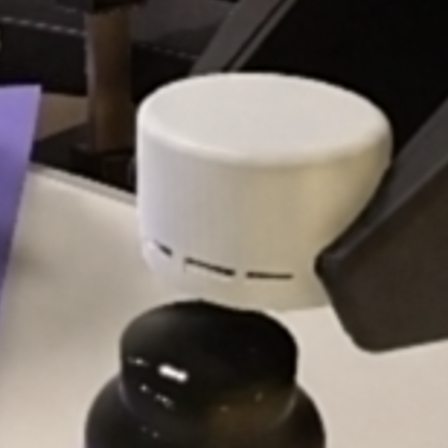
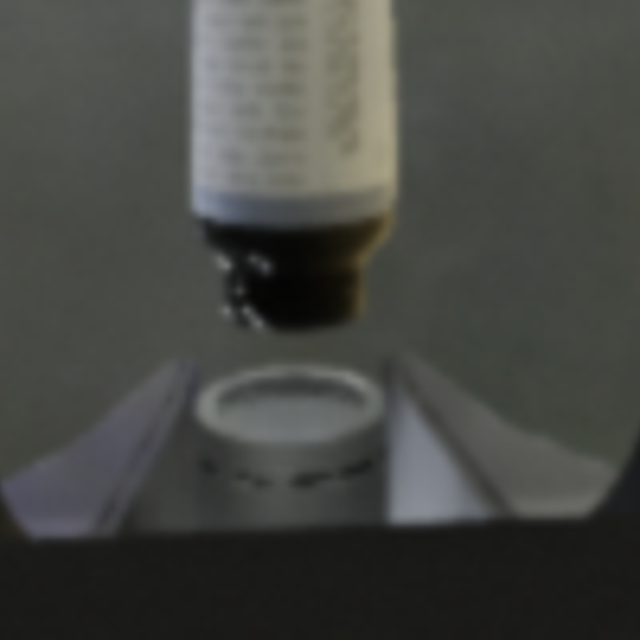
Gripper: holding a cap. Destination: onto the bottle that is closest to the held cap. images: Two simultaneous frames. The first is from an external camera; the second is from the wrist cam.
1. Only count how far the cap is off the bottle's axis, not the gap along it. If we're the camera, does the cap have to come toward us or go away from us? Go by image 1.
toward us
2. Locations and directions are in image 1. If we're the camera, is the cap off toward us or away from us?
away from us
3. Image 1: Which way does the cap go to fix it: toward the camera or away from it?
Toward the camera, 5 mm.
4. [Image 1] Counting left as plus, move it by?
4 mm
